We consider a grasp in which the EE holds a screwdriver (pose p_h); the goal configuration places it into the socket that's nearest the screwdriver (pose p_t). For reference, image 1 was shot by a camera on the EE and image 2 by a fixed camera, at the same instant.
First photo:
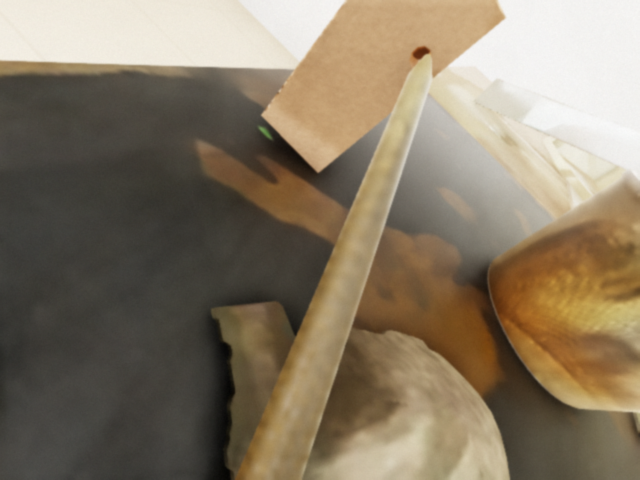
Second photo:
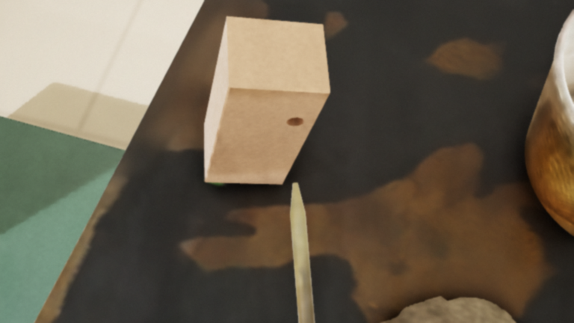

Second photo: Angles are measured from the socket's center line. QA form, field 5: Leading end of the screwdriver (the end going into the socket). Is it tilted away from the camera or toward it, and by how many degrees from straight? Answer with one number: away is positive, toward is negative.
-12.7°
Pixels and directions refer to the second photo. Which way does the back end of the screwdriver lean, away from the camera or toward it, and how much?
Away from the camera, 12.7 degrees.
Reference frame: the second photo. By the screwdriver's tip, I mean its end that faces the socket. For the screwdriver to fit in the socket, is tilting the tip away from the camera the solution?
Yes
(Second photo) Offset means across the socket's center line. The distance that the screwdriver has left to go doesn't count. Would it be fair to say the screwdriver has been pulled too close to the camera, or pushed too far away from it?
pulled
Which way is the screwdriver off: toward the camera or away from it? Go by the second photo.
Toward the camera, 5.9 mm.
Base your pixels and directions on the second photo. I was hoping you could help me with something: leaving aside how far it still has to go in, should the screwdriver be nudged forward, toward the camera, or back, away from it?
back
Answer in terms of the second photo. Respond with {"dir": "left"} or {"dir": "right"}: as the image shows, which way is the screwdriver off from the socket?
{"dir": "left"}
